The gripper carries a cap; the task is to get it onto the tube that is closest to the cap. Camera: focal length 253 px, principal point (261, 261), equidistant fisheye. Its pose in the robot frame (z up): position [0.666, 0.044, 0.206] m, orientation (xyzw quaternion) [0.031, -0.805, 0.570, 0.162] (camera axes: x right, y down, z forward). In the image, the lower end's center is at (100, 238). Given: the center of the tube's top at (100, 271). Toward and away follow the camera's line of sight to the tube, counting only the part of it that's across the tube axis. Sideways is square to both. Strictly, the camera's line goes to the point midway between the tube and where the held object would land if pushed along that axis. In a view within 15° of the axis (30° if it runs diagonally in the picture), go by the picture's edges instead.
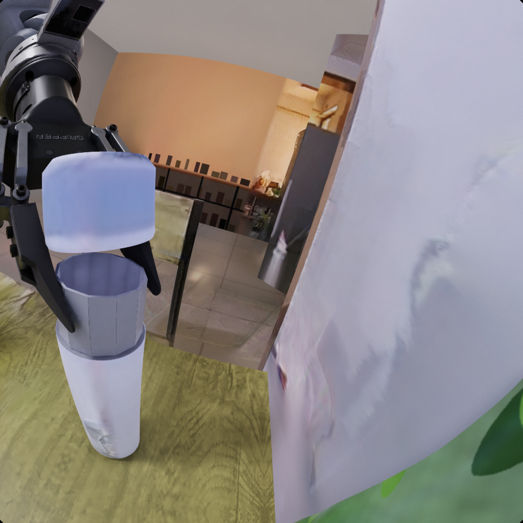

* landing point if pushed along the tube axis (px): (98, 269)

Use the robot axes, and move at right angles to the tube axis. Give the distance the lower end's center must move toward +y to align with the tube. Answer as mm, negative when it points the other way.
1.0
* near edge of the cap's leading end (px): (96, 252)
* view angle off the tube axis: 63 degrees

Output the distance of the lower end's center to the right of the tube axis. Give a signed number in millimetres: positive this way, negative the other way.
-1.4

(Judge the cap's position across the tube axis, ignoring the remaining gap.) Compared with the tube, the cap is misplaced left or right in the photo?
Left

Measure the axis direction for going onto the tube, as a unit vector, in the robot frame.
[0.00, 0.00, -1.00]

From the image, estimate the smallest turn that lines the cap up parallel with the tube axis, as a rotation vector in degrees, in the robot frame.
[-4, -13, 0]
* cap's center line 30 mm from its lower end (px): (99, 170)

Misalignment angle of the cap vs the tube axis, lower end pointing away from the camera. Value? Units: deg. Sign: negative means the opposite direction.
-9

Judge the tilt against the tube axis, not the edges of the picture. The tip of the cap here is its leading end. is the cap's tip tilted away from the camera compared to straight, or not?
no

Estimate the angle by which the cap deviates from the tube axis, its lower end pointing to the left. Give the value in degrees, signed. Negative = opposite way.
-10

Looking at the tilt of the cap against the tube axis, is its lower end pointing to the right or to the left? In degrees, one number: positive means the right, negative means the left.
10

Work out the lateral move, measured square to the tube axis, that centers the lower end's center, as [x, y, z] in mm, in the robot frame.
[-2.0, 1.0, 0.0]

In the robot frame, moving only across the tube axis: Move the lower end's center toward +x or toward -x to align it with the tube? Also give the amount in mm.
-x, 2.0 mm
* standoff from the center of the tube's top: 15.3 mm
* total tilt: 14 degrees
